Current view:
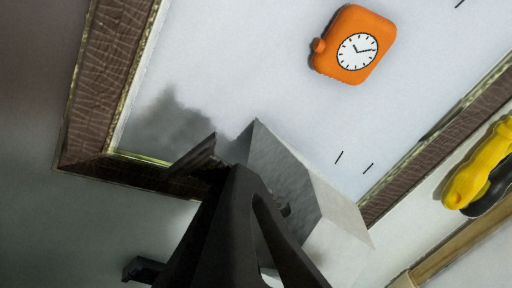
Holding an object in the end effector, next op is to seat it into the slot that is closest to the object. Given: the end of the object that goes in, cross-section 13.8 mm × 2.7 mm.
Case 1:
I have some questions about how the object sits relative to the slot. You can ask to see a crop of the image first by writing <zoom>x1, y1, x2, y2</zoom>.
<zoom>170, 90, 330, 250</zoom>
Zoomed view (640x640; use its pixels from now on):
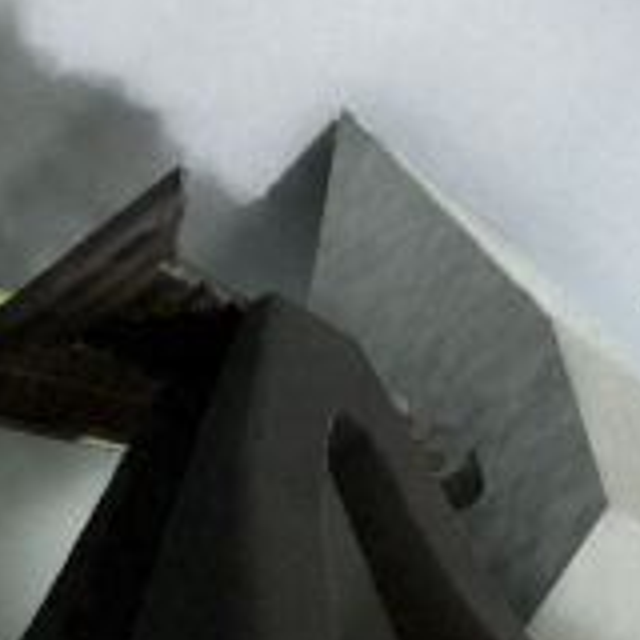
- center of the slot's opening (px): (423, 508)
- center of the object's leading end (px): (424, 466)
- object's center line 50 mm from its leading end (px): (100, 286)
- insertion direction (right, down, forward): [0.67, 0.48, 0.56]
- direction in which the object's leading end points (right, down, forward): [0.67, 0.46, 0.58]
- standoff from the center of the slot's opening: 3 mm
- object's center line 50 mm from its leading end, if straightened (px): (102, 274)
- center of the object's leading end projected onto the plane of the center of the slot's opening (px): (440, 476)
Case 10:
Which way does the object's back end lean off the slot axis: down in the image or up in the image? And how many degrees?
down, 1.3 deg
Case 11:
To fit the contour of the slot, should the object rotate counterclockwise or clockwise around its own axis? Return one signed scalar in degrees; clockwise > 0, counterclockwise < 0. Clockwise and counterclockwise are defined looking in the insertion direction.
-3.5
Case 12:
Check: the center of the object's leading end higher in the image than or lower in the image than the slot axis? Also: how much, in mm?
higher, 4 mm
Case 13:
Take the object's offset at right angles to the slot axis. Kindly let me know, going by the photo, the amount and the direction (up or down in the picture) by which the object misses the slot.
Up, 4 mm
